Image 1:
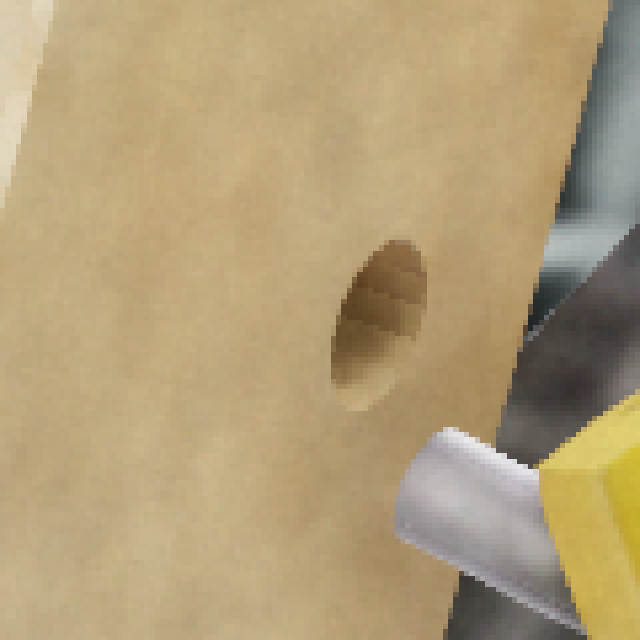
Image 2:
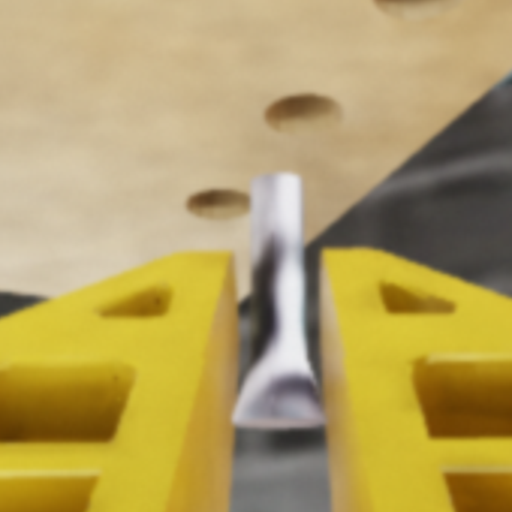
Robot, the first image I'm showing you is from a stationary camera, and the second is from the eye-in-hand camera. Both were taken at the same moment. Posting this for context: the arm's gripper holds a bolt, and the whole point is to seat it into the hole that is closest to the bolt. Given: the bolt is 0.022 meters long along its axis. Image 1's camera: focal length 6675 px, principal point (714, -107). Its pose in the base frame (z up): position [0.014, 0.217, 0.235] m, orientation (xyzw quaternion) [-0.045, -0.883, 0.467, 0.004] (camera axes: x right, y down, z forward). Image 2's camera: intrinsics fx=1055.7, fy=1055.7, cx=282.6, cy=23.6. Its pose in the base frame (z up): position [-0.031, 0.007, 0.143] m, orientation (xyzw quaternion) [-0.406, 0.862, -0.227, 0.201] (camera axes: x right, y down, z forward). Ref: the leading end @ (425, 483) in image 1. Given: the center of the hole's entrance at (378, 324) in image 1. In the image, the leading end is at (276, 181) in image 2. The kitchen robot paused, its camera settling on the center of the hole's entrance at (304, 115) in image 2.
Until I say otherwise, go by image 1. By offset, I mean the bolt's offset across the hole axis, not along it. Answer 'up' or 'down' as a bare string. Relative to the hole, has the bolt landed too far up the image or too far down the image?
down
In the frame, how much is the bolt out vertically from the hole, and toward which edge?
6 mm, toward the bottom edge
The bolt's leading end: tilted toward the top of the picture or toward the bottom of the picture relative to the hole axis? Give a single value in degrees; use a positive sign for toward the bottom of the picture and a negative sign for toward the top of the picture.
-7
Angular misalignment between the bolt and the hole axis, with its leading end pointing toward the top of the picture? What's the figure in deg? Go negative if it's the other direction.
7
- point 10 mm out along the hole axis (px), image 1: (574, 392)
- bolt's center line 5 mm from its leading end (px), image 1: (521, 532)
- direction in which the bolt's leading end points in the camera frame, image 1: [-0.84, -0.39, 0.38]
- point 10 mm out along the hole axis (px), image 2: (308, 212)
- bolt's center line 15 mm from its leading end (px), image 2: (277, 341)
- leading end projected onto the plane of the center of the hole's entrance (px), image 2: (275, 141)
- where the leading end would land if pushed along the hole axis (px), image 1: (341, 453)
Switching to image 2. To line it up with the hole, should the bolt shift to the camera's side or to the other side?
the camera's side
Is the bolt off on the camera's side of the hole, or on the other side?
the other side
